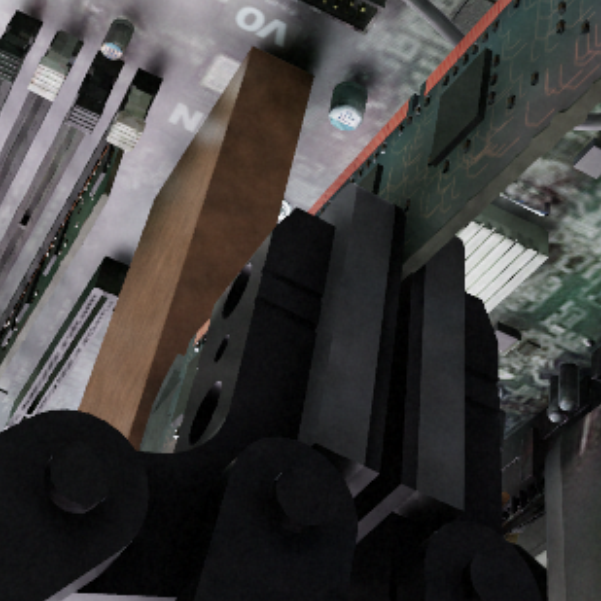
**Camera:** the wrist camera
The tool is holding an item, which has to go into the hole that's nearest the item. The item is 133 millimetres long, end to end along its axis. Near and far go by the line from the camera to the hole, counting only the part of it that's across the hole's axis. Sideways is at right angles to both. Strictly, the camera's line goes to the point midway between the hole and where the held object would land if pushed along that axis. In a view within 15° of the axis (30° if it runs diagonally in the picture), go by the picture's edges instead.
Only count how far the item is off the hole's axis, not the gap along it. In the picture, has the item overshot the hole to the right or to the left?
It has overshot to the left.
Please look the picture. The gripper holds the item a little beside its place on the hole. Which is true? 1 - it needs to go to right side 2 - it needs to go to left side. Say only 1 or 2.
1
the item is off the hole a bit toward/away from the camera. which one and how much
away, 2.0 mm
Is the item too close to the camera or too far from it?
Too far
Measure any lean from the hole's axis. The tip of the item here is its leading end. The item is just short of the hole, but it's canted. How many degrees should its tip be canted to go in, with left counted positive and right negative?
-2°
